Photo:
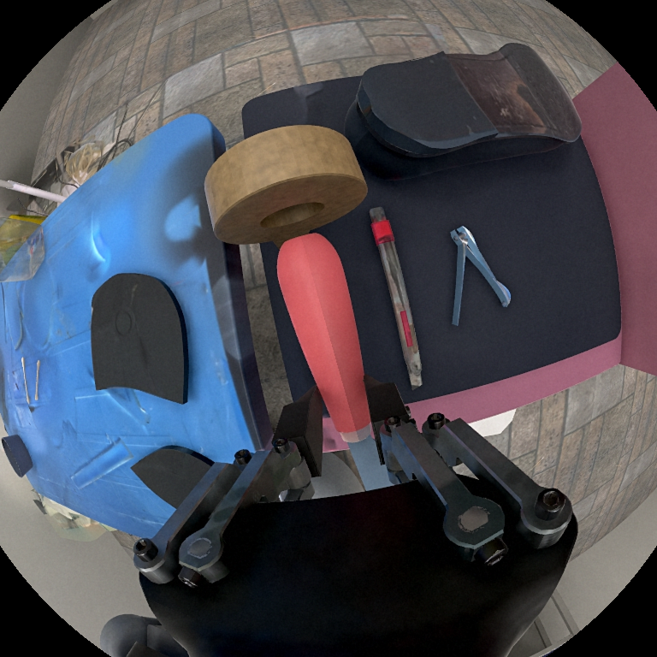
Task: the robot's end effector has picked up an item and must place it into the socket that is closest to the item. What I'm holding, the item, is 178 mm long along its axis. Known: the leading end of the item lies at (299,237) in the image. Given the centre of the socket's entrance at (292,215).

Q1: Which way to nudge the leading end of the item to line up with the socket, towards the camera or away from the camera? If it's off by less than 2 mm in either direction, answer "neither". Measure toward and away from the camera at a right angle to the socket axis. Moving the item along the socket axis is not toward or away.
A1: towards
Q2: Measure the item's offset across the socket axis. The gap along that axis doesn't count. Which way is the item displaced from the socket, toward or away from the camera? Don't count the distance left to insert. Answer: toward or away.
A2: away
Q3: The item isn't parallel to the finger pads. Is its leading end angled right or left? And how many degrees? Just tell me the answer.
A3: left, 2°
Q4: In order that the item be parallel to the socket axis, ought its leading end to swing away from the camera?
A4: yes
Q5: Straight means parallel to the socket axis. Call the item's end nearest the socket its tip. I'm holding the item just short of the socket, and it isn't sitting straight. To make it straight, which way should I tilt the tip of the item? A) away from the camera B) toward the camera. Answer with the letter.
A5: A
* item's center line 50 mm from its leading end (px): (329,335)
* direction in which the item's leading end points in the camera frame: [-0.29, -0.94, -0.18]
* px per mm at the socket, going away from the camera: 0.7
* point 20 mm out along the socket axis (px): (304,254)
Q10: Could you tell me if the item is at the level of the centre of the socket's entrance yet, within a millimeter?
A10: no
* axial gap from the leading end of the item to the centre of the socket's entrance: 10 mm
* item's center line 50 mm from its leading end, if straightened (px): (330,337)
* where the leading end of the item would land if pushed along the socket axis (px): (294,218)
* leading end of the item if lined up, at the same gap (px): (298,235)
